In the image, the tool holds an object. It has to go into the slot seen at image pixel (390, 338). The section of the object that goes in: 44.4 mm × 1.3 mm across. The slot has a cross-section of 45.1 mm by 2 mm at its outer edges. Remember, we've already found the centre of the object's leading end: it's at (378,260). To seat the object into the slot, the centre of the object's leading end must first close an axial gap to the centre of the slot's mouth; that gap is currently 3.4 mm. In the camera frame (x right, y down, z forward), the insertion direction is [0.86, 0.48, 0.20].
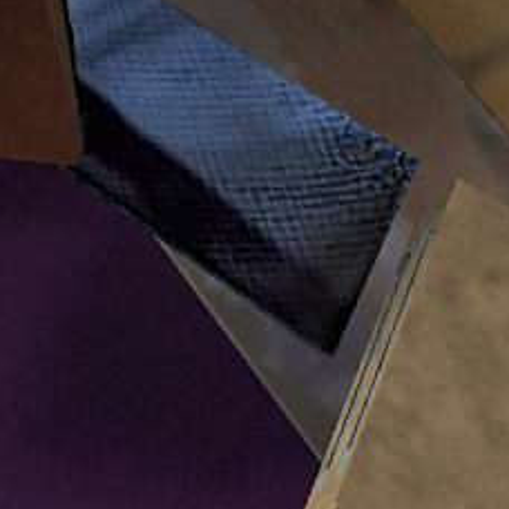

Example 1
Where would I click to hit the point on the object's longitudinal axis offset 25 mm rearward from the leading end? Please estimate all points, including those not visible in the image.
(254,177)
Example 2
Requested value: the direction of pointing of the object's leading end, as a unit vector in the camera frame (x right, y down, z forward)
[0.81, 0.53, 0.27]
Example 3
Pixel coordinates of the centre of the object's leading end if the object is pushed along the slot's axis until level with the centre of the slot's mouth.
(396,271)
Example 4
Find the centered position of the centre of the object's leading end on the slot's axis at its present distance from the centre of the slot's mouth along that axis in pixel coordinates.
(371,328)
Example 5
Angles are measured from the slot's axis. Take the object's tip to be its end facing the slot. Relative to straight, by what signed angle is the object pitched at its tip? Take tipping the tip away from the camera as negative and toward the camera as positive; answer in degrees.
-4°
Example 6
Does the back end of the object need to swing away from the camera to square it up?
Yes
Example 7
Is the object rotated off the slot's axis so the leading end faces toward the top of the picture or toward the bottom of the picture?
down
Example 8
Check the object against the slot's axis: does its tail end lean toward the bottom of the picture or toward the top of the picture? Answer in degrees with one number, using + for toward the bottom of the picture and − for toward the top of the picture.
-4
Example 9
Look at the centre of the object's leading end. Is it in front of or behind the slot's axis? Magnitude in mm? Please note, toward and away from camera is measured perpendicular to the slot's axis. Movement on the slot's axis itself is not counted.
21.3 mm behind
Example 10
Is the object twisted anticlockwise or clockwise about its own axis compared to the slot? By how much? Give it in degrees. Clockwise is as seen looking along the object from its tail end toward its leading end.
2° anticlockwise
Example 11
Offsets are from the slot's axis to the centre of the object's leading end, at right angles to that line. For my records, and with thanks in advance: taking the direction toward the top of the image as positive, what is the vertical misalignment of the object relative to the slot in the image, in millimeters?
+9.9 mm
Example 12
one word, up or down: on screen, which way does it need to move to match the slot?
down
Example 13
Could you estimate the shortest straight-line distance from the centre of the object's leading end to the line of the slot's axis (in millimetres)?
23.5
